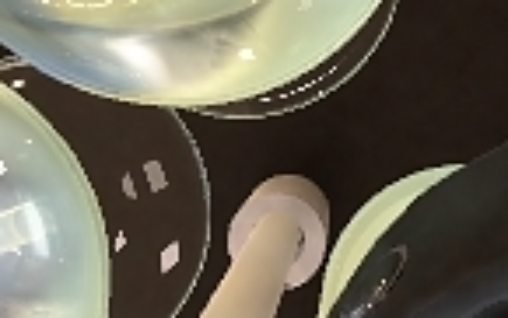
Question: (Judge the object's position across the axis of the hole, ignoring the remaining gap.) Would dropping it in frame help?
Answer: Yes
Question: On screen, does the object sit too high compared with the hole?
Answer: Yes
